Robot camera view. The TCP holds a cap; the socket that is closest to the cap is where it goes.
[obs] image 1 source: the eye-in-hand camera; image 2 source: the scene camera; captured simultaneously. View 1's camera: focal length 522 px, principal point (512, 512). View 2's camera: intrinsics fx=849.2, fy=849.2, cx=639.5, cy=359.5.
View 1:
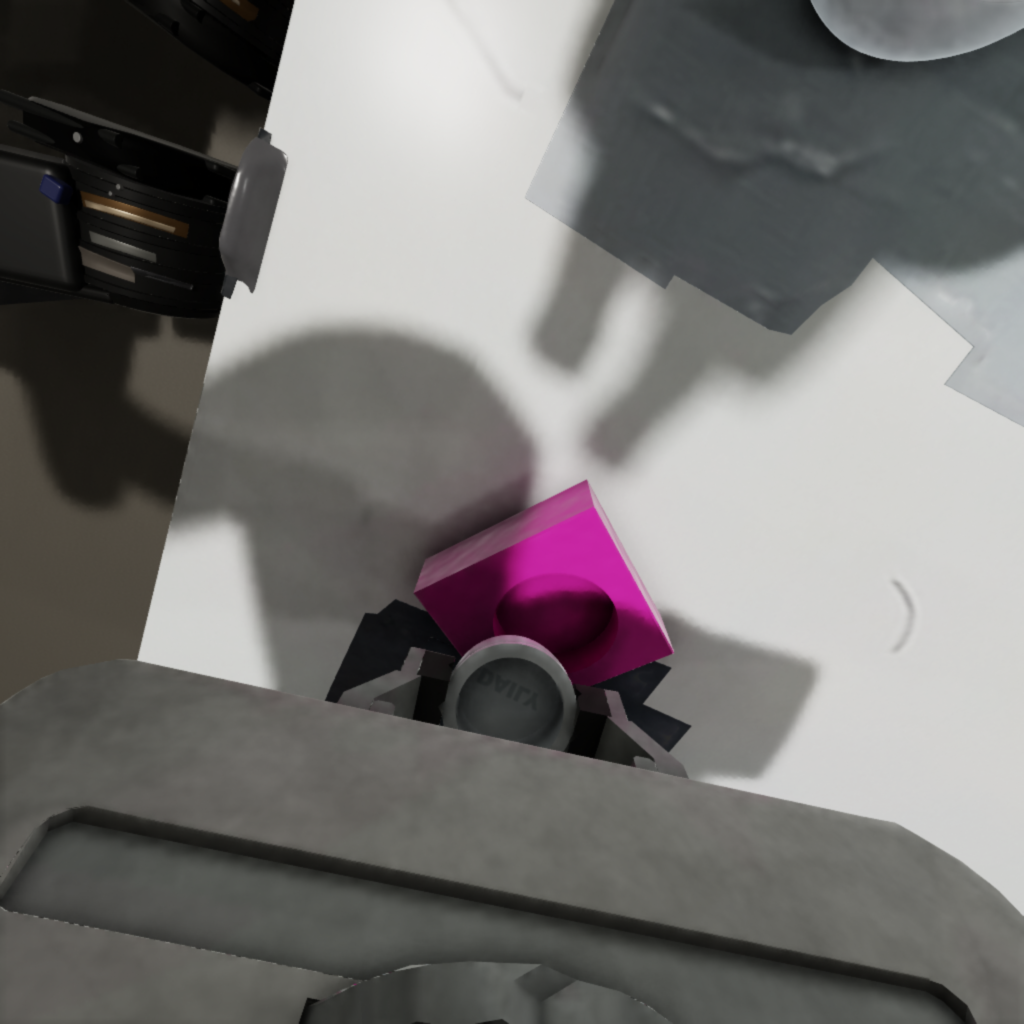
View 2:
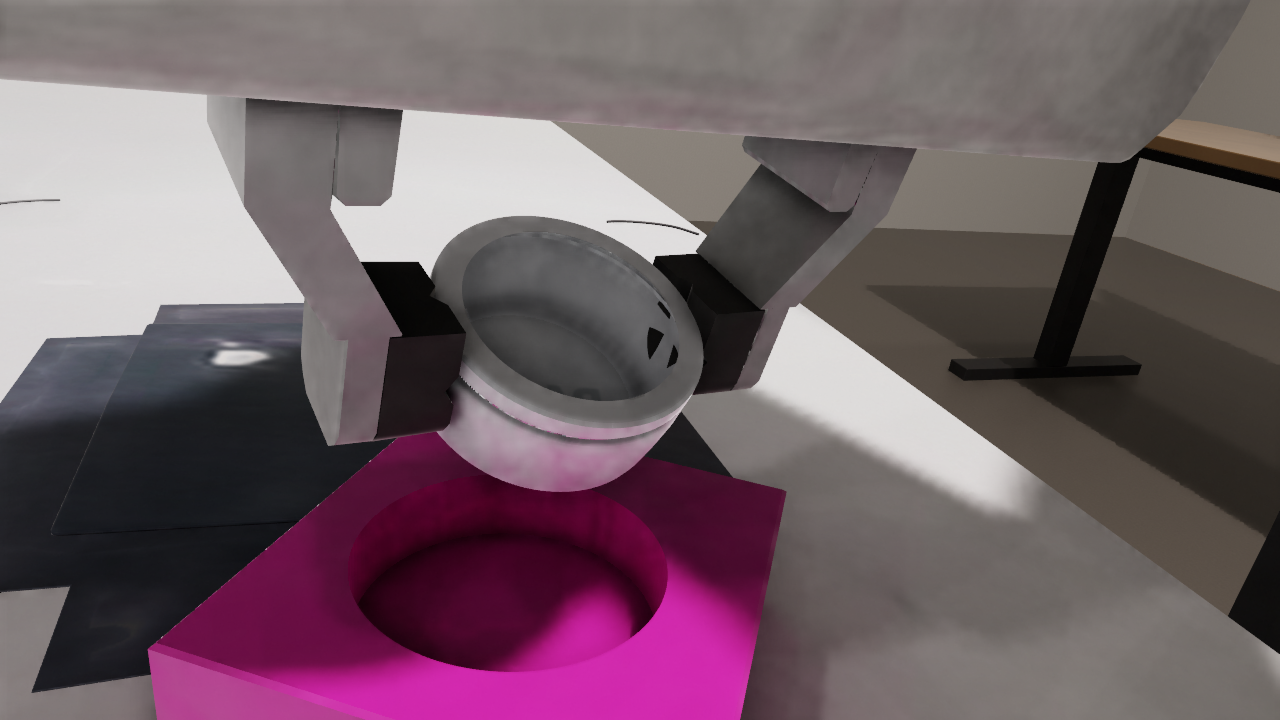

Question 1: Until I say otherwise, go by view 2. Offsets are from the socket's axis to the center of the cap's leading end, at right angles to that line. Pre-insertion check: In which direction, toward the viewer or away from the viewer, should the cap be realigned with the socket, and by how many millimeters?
Toward the viewer, 22.6 mm
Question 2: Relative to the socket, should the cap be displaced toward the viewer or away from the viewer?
Toward the viewer
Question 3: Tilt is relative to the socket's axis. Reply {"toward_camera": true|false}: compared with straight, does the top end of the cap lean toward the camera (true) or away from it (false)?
{"toward_camera": true}
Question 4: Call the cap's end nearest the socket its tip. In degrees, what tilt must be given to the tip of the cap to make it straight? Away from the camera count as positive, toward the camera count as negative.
-23°
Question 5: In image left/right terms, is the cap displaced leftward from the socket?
No
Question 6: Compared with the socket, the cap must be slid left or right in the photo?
Left
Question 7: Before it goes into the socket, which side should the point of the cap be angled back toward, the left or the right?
It should be angled back toward the right.
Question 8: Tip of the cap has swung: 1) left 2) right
1
